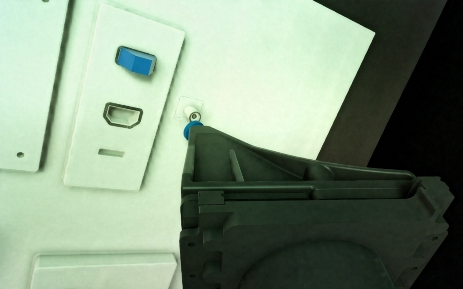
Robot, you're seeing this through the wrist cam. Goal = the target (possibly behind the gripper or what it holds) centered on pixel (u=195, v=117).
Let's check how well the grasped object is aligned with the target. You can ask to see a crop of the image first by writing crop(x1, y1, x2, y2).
crop(150, 60, 250, 160)
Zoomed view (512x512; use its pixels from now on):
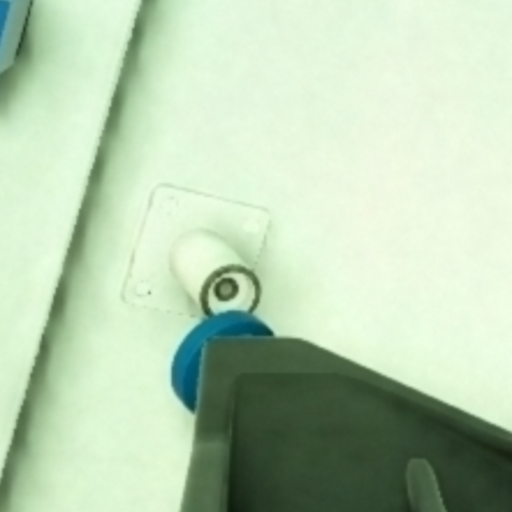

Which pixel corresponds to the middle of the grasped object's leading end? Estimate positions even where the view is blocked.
(219, 359)

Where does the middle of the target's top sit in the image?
(231, 295)

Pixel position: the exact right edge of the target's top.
(262, 290)

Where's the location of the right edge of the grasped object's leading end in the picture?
(269, 344)

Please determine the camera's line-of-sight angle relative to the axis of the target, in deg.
28

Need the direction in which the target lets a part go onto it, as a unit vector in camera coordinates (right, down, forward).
[-0.40, -0.43, 0.81]

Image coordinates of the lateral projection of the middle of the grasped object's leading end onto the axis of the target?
(256, 324)

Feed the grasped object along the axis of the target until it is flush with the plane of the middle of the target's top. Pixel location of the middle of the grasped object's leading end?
(195, 328)

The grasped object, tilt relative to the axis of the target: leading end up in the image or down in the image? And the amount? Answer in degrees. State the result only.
8 degrees up

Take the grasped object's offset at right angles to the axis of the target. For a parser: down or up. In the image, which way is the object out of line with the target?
down

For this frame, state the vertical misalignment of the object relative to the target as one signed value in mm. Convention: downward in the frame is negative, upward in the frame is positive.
-3.9 mm

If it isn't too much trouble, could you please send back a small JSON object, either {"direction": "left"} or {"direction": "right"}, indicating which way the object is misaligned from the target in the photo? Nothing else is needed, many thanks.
{"direction": "left"}

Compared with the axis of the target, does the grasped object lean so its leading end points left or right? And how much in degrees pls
11 degrees left

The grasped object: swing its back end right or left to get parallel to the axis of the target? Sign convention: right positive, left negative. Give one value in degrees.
-11
